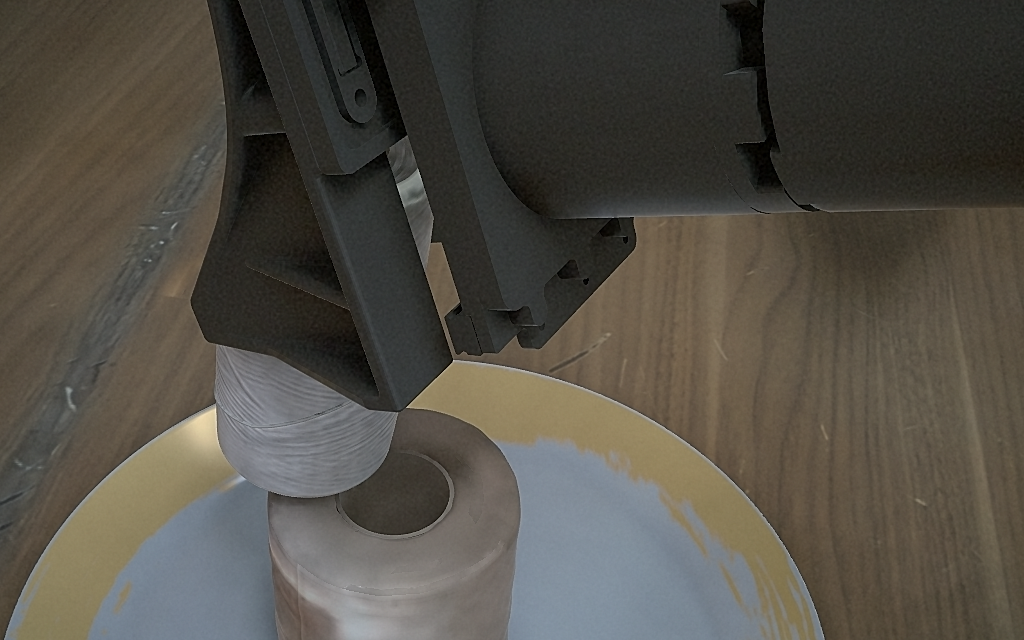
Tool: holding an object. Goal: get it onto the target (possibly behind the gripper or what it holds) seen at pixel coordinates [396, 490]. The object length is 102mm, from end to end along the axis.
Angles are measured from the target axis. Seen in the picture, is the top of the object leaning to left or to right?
right

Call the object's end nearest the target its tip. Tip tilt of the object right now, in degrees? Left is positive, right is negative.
+7°

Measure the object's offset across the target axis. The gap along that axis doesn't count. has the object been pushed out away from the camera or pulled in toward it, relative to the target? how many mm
pushed out away from the camera, 15.8 mm

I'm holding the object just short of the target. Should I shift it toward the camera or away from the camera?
I should shift it toward the camera.

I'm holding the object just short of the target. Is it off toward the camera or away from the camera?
It's off away from the camera.

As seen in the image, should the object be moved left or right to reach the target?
Right

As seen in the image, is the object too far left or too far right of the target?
Too far left

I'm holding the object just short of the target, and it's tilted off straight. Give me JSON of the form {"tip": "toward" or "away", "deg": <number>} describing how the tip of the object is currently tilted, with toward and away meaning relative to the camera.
{"tip": "away", "deg": 2}
